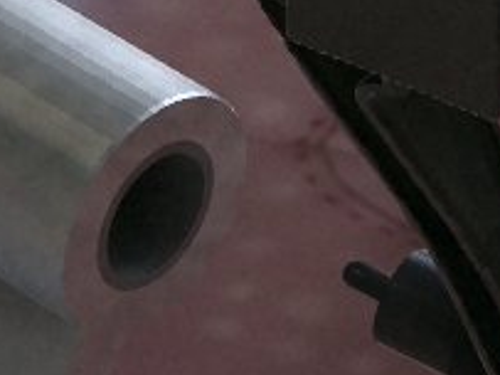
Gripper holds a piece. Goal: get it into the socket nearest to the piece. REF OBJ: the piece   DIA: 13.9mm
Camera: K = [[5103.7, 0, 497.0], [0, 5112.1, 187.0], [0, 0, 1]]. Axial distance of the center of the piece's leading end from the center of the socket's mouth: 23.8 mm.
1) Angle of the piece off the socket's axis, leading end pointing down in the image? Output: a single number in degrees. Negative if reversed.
4
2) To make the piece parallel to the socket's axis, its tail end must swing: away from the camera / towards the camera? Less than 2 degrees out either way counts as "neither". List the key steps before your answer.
Leading end at [344, 268]
10 mm back along its center line: [418, 305]
If it were straight, that would be at [410, 308]
The difference has a component of 6.9 px away from the camera
At about 4.39 px/mm, that's 6.9 / 4.39 = 1.6 mm
Its tail end leans asin(1.6 / 10) = 9° that way, so its leading end points towards the camera
Answer: Towards
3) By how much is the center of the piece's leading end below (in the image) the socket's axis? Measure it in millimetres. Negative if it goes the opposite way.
-5.9
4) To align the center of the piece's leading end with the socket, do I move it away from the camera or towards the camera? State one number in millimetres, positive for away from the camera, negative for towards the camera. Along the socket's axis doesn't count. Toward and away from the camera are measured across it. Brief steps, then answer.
Leading end at [344, 268], socket at [155, 216]
Gap along the axis ≈ 23.8 mm
Pushed straight in, it lands at [190, 176]
Its miss has a component of 8.6 px away from the camera
Scale that way ≈ 4.67 px/mm
Offset = 8.6 / 4.67 = 1.8 mm
Answer: -1.8
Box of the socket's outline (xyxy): [107, 152, 204, 279]
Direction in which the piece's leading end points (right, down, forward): [-0.85, -0.41, 0.34]
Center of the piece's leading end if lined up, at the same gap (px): [309, 309]
